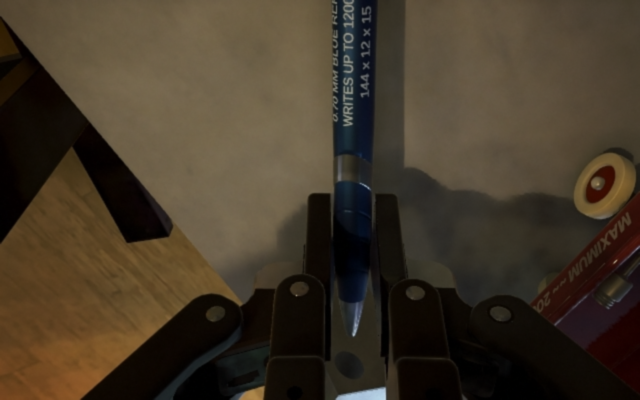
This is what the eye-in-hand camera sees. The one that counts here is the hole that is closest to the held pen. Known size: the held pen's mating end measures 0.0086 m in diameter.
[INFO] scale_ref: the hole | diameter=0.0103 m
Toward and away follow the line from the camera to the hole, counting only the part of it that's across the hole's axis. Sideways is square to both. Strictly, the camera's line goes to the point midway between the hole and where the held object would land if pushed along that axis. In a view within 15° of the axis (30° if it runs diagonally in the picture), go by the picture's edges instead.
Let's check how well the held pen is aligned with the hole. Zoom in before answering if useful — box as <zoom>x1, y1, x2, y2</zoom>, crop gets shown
<zoom>270, 220, 450, 400</zoom>
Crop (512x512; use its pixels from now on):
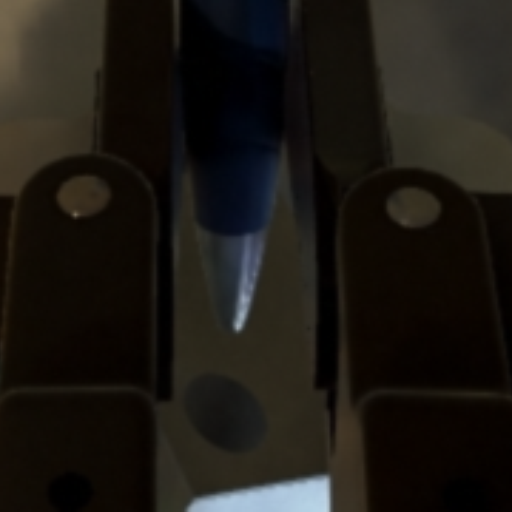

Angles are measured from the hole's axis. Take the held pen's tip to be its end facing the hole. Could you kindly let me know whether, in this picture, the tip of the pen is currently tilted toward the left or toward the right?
The tip is tilted toward the right.

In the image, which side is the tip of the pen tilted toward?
Right

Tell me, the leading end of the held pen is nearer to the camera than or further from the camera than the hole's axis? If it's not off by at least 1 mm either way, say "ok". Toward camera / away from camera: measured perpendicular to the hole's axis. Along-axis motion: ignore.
Further

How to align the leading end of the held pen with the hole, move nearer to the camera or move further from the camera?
Nearer

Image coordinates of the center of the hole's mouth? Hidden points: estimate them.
(225, 412)

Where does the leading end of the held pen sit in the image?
(230, 325)

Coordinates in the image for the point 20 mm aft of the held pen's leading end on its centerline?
(232, 174)

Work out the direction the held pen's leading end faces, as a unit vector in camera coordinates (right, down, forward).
[0.01, 0.89, 0.45]

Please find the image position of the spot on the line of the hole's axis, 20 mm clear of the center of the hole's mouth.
(309, 299)

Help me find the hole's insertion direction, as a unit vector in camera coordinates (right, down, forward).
[-0.41, 0.73, 0.54]

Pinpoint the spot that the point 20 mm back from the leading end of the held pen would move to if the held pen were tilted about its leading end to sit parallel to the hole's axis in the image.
(315, 206)

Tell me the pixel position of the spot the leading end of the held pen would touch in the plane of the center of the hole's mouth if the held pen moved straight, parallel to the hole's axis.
(200, 368)
